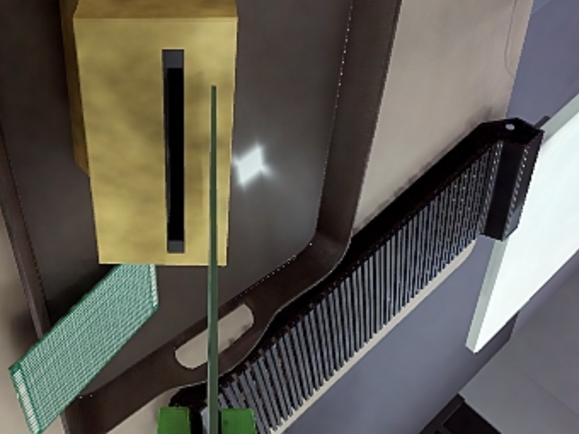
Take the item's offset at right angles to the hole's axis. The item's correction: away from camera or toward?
Away from the camera.
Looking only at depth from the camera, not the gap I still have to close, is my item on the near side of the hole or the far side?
It's on the near side.
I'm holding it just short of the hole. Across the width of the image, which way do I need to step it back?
To the left.
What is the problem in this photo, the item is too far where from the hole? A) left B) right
B
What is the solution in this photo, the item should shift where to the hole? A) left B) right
A
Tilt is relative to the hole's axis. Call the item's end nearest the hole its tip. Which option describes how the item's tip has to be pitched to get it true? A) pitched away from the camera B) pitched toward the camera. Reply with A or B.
A
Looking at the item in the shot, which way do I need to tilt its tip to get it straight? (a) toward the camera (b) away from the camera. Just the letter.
b
